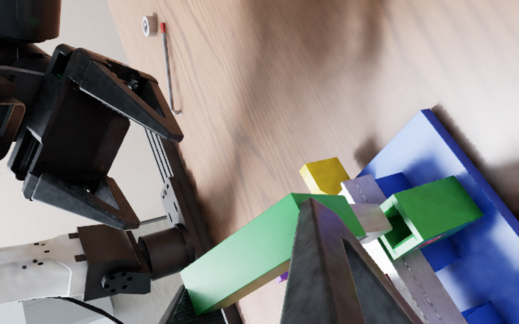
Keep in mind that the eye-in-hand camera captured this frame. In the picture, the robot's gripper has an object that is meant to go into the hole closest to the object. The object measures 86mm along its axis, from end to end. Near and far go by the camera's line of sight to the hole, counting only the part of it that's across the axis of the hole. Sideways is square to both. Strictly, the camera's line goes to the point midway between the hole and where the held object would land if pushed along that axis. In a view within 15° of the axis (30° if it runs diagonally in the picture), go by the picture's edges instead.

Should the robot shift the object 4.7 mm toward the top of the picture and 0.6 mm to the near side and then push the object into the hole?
Not yet. That move goes the wrong way. Tilt the object's back end 5° toward the bottom of the picture and 26° to the far side, pivoting on its leading end. Roll it 2° counterclockwise, as seen from its back end. Move the object 4.7 mm toward the bottom of the picture and 0.6 mm to the near side. Then push it straight in.
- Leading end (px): (377, 223)
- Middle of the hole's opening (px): (393, 227)
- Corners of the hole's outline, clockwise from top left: (375, 221), (394, 205), (413, 235), (393, 248)
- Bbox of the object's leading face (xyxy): [362, 207, 393, 239]
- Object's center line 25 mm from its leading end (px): (356, 224)
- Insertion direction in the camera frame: [0.84, -0.17, 0.51]
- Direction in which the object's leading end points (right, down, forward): [0.60, 0.09, 0.80]
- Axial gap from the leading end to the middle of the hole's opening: 8.2 mm
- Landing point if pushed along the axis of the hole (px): (388, 219)
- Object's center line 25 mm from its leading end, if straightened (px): (339, 236)
